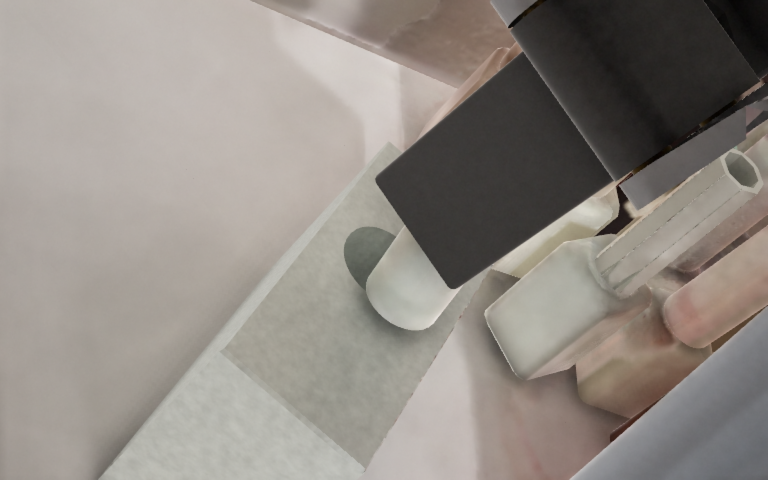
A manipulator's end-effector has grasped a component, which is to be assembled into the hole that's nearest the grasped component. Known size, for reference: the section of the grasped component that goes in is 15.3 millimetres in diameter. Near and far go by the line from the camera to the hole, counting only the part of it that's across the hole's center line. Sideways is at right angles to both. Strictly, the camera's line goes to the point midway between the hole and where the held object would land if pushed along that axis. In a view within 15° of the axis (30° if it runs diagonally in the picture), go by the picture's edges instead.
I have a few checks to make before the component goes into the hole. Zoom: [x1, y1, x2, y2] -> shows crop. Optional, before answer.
[270, 210, 510, 450]
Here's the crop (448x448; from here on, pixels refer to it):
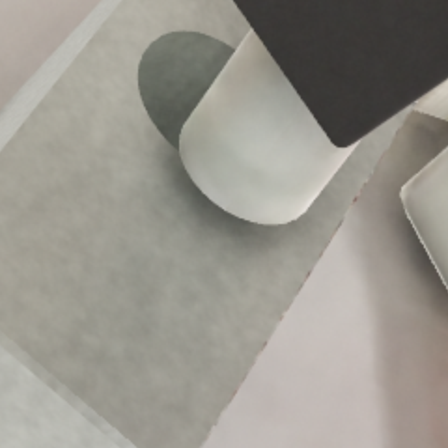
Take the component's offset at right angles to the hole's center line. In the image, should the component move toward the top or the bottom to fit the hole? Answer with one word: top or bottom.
top
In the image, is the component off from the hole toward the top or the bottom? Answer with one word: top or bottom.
bottom
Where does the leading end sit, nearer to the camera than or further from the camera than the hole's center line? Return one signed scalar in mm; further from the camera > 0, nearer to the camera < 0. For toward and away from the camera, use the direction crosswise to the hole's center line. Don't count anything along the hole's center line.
-5.5
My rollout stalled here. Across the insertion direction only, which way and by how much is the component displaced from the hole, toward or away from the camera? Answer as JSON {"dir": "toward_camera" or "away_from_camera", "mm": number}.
{"dir": "toward_camera", "mm": 5.5}
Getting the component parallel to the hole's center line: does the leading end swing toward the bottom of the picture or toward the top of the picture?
Up
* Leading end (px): (239, 174)
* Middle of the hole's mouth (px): (210, 101)
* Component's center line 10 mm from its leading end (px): (284, 113)
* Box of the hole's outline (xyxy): [138, 31, 280, 173]
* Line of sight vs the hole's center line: 48 deg
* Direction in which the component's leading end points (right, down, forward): [-0.44, 0.62, 0.65]
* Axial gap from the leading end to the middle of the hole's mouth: 1.0 mm
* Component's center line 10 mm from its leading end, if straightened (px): (293, 123)
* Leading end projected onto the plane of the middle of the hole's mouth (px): (234, 179)
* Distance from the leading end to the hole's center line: 9.3 mm
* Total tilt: 8 deg
